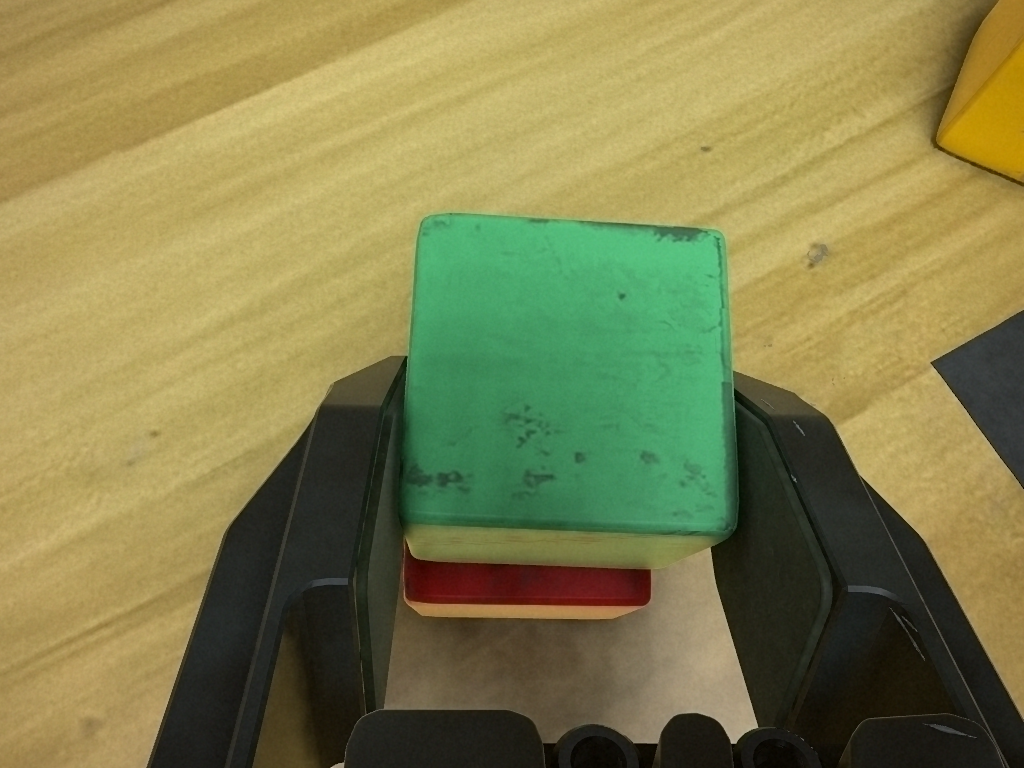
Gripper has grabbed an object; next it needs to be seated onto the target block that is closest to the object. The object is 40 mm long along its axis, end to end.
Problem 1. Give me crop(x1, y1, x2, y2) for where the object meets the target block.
crop(370, 210, 830, 670)
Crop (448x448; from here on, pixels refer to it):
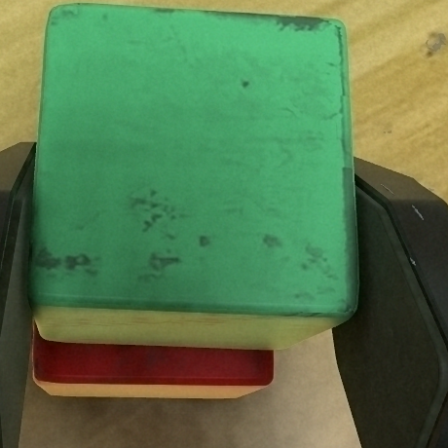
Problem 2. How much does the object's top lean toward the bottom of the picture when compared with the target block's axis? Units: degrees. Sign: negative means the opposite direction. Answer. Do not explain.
0
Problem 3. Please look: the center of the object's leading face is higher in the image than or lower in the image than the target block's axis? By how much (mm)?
higher, 5.8 mm
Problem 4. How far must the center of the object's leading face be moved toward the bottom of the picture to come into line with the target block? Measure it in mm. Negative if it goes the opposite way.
+5.8
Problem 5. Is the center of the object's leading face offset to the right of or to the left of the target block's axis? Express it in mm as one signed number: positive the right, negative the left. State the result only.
+1.9
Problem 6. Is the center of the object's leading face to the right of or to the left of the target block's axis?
right
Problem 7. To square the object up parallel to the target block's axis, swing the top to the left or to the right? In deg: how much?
left, 1°
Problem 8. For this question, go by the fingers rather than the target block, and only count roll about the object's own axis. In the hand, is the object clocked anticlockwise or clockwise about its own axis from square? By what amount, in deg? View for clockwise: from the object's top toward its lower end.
clockwise, 1°
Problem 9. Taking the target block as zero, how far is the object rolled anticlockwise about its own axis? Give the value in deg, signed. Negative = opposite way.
-1
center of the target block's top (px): [154, 263]
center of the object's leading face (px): [166, 226]
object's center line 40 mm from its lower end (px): [197, 150]
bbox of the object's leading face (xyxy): [39, 110, 286, 351]
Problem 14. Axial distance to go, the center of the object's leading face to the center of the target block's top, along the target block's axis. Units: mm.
Unclear from nearly end-on: about 0 to 11 mm. A side view would help.
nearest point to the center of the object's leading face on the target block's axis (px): [155, 260]
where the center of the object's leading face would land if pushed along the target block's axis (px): [165, 230]
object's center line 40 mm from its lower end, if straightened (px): [190, 148]
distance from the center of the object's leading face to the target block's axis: 6.1 mm
